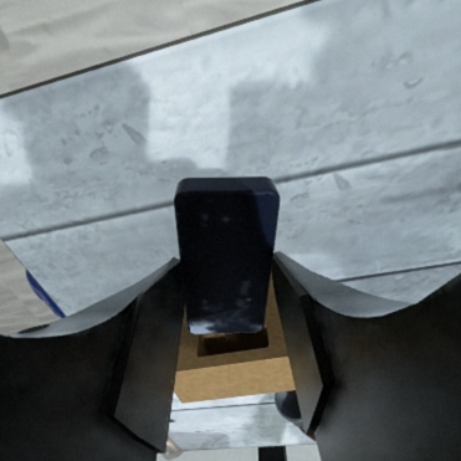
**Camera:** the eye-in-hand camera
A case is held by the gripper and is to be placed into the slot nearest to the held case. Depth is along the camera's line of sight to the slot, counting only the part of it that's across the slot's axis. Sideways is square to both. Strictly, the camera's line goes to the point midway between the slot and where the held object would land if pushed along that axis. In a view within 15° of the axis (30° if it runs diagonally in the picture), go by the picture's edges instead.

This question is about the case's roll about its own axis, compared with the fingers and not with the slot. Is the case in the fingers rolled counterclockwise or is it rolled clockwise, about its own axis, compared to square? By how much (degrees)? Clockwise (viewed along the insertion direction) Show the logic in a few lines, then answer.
Across its leading end, its midline runs from [191, 324] to [259, 322]
Square in the fingers, that would run from [191, 323] to [259, 323]
So it's rolled about 2° counterclockwise
=> 2° counterclockwise
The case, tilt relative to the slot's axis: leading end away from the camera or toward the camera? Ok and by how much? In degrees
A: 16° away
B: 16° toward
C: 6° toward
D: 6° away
D
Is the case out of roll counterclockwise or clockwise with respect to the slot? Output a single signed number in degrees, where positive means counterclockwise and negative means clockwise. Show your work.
Across its leading end, its midline runs from [191, 324] to [259, 322]
Matched to the slot, that would run from [191, 322] to [260, 324]
So it's rolled about 3° counterclockwise
=> 3
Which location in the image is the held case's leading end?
[225, 323]
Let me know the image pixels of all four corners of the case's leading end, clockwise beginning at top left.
[191, 314], [258, 311], [261, 333], [190, 335]
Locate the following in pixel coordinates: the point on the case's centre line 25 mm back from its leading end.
[225, 292]
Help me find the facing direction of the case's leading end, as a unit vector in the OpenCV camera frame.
[0.00, 0.86, 0.51]
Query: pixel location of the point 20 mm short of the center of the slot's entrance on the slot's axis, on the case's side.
[222, 318]
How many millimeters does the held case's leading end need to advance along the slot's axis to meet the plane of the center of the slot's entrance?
15.5 mm
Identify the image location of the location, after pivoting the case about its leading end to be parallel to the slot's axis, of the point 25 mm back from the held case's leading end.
[212, 292]
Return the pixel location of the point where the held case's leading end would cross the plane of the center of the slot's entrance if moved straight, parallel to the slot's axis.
[232, 340]
